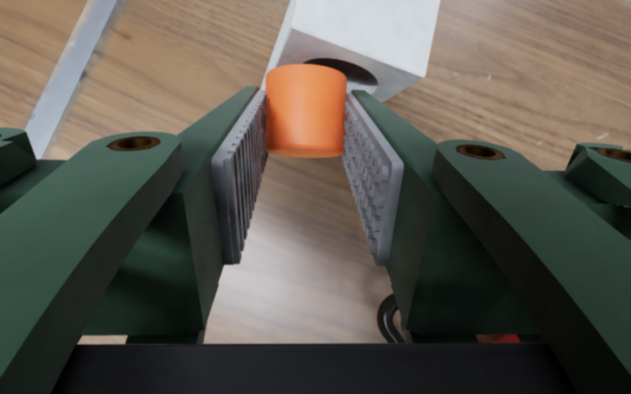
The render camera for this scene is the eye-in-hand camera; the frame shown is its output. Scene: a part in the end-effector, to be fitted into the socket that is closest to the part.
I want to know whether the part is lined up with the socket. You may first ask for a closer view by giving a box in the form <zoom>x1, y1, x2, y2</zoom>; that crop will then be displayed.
<zoom>190, 0, 410, 220</zoom>
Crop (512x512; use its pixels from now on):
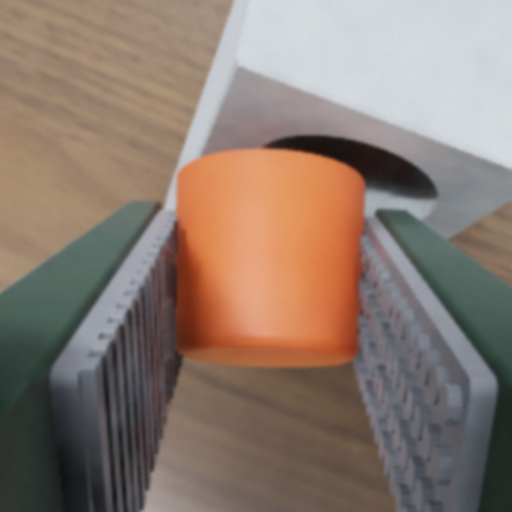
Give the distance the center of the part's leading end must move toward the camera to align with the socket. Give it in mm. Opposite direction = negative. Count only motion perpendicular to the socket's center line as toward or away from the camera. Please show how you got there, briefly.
Leading end at (271, 184), socket at (344, 186)
Gap along the axis ≈ 3.0 mm
Pushed straight in, it lands at (275, 165)
Its miss has a component of 3.6 px toward the camera
Scale that way ≈ 2.98 px/mm
Offset = 3.6 / 2.98 = 1.2 mm
Answer: -1.2
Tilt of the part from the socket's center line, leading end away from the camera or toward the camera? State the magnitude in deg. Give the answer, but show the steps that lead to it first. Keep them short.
If it were straight, the part would be seen about 67° from end-on
It's seen about 71° from end-on
Its tail end leans 71 - 67 = 4° away from the camera, so its leading end points toward the camera
Answer: Toward, 4°
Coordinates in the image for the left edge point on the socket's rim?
(252, 163)
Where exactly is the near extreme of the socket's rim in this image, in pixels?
(359, 141)
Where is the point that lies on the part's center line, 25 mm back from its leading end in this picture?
(266, 355)
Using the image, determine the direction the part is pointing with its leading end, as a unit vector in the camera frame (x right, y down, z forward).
[0.03, -1.00, -0.01]
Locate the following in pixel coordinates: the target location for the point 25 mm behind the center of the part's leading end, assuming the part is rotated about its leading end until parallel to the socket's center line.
(233, 349)
